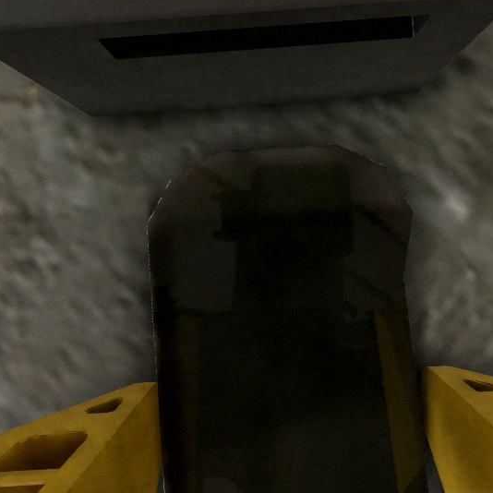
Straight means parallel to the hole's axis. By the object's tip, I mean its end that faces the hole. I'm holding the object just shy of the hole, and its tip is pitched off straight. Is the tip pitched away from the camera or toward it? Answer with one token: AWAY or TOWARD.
TOWARD
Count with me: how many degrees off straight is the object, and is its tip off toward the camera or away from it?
2 degrees, toward the camera.
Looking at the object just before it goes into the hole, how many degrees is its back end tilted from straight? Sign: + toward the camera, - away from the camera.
-2°
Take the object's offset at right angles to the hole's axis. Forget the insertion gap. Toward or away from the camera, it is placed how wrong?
Too far away from the camera
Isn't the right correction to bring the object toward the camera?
Yes
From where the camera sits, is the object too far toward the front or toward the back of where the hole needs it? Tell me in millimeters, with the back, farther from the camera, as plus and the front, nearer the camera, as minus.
+19.4 mm
